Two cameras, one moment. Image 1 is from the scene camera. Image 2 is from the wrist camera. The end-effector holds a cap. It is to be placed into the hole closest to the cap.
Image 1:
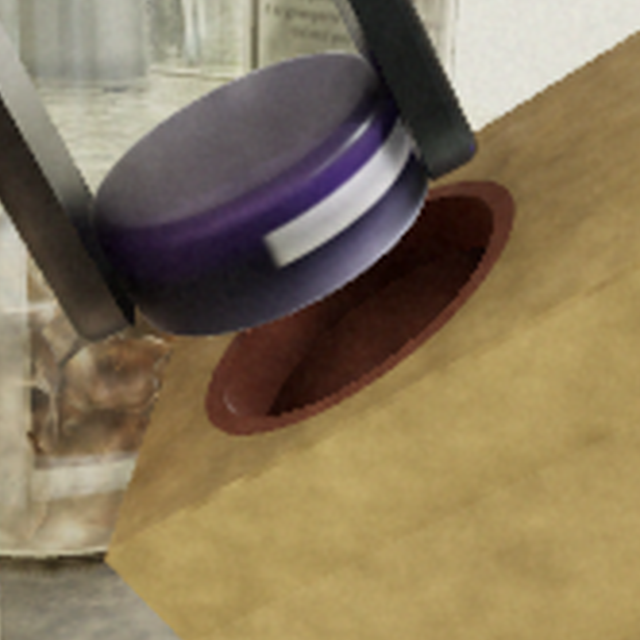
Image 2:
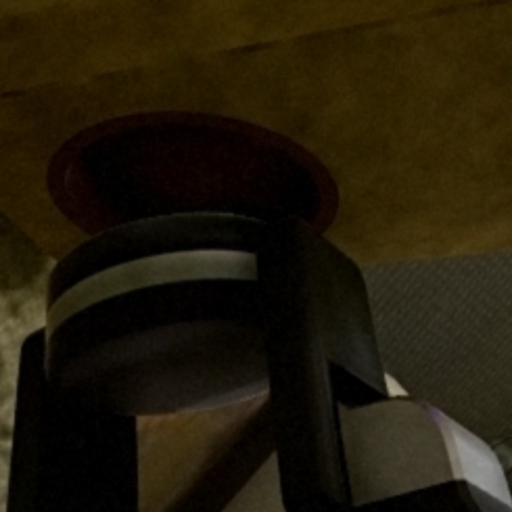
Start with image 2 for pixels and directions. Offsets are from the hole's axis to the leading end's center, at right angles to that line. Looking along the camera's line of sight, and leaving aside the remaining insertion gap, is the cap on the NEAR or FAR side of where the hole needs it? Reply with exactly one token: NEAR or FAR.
FAR
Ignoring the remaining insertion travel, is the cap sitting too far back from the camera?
Yes.
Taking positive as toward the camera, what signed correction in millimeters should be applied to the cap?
+2.1 mm
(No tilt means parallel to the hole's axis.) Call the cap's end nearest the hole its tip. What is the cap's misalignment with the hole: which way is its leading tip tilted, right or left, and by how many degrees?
Left, 12 degrees
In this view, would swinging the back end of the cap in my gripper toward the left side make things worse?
No
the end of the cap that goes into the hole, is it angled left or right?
left
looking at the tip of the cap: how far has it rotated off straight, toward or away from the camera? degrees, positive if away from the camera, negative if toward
+2°
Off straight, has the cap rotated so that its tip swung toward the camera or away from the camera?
Away from the camera
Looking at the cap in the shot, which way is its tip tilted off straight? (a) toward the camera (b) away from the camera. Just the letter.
b
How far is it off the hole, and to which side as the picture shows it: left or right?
0.9 mm to the left
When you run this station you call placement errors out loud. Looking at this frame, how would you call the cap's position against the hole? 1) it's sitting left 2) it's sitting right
1
